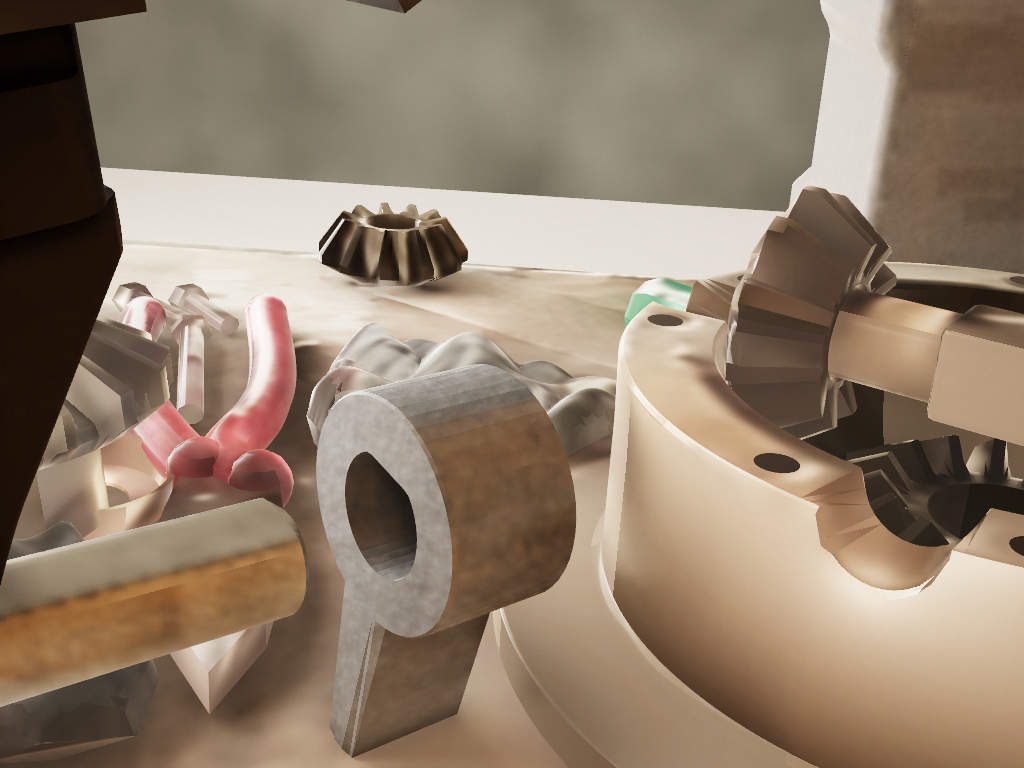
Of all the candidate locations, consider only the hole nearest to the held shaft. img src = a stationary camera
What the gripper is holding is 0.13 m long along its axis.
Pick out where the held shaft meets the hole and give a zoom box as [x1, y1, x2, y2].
[0, 138, 630, 768]
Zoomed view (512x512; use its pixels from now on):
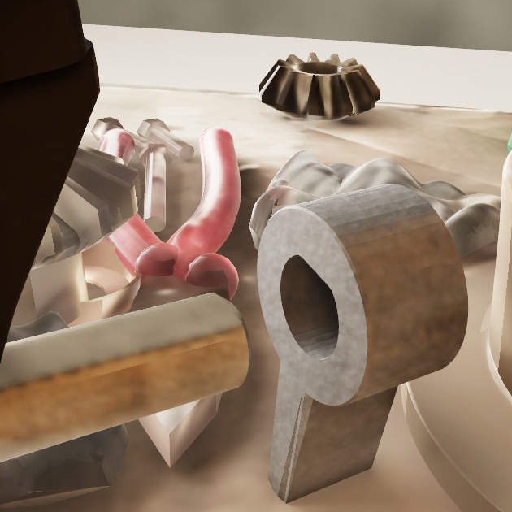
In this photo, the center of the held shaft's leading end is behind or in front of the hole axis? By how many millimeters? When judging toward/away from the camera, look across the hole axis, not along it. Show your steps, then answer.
Leading end at (228, 338), hole at (308, 307)
Gap along the axis ≈ 18.7 mm
Pushed straight in, it lands at (306, 315)
Its miss has a component of 4.1 px away from the viewer
Scale that way ≈ 2.28 px/mm
Offset = 4.1 / 2.28 = 1.8 mm
=> 1.8 mm behind
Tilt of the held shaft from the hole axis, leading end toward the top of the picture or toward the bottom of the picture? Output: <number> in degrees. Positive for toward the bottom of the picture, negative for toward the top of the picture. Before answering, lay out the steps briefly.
Leading end at (228, 338)
30 mm back along its center line: (88, 377)
If it were straight, that would be at (86, 381)
The difference has a component of 3.1 px toward the top of the picture
At about 5.36 px/mm, that's 3.1 / 5.36 = 0.6 mm
Its tail end leans asin(0.6 / 30) = 1° that way, so its leading end points toward the bottom of the picture
=> +1
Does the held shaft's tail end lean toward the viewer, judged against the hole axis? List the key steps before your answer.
If it were straight, the held shaft would be seen about 65° from end-on
It's seen about 62° from end-on
Its tail end leans 65 - 62 = 3° toward the viewer, so its leading end points away from the viewer
=> yes
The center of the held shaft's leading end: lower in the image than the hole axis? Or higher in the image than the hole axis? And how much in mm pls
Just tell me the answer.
1.5 mm lower
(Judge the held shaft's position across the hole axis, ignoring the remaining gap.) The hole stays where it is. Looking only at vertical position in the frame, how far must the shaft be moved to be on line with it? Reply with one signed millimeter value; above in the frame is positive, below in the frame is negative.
+1.5 mm
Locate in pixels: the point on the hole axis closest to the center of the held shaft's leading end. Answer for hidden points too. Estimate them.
(230, 330)
